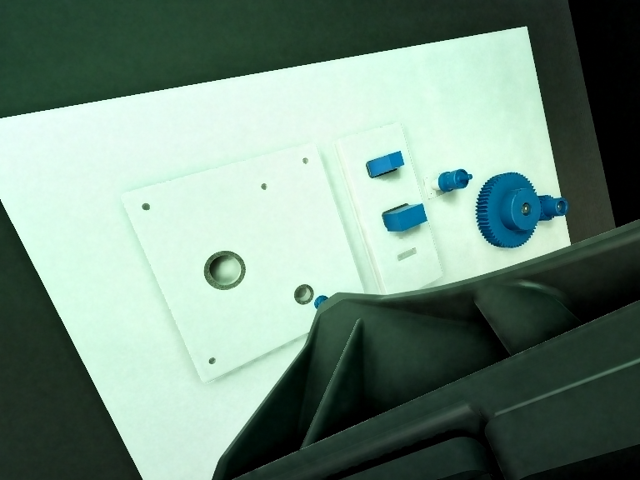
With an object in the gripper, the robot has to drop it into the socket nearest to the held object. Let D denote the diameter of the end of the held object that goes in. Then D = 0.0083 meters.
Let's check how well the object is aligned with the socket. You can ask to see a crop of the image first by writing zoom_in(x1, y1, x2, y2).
zoom_in(280, 240, 380, 340)
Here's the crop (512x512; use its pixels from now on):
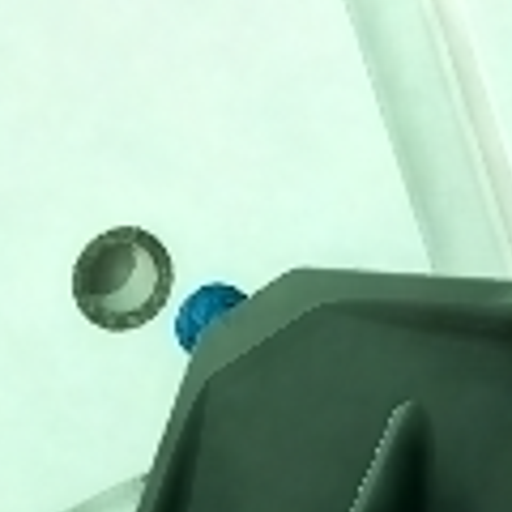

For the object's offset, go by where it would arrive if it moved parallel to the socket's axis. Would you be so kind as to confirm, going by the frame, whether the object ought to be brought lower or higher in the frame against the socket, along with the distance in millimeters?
Lower, 2.1 mm

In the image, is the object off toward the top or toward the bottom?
Top

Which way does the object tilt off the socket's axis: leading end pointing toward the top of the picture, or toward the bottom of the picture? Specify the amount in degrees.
Hard to tell from this view: somewhere between 34° up and 8° down. I'd look again from closer, or from another side.

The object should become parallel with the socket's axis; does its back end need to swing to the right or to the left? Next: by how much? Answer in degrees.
Unclear from this view: probably between 20° left and 22° right. A closer look or another angle would help.

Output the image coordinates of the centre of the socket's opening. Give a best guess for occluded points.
[123, 279]

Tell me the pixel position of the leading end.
[212, 320]

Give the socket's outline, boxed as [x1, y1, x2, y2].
[87, 242, 158, 315]

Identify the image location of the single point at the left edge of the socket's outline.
[87, 281]

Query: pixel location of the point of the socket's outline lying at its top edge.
[123, 242]

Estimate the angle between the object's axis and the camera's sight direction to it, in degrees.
25°

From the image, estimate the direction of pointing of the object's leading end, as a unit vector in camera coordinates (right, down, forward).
[-0.32, -0.05, 0.95]

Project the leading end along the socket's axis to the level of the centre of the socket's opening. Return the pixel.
[132, 260]

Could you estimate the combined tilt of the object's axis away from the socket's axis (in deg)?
1°
